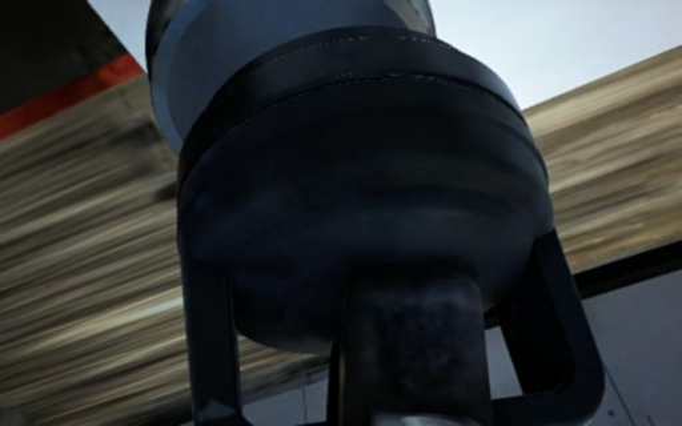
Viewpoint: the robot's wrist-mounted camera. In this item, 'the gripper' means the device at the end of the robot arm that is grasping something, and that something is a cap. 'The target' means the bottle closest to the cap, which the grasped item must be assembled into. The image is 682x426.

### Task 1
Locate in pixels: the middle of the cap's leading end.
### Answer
(347, 150)

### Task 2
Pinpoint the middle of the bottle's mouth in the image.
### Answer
(299, 103)

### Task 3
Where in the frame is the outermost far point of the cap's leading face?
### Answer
(355, 229)

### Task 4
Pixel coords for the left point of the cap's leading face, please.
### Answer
(201, 175)

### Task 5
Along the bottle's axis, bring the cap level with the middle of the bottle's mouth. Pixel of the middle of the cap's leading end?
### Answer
(334, 88)

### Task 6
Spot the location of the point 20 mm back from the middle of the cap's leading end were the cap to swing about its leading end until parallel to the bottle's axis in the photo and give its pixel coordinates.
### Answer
(359, 210)

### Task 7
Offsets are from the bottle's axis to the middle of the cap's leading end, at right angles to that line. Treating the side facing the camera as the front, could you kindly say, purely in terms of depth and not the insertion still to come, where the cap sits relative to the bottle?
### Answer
In front of it

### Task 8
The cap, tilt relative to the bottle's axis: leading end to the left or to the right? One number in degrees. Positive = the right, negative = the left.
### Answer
-1

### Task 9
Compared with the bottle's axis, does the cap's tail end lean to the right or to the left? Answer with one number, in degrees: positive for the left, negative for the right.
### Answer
-1

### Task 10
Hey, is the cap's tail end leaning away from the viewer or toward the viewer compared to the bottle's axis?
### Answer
Away

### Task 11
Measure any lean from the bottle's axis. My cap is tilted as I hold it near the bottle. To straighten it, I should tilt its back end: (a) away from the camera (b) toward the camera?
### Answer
b
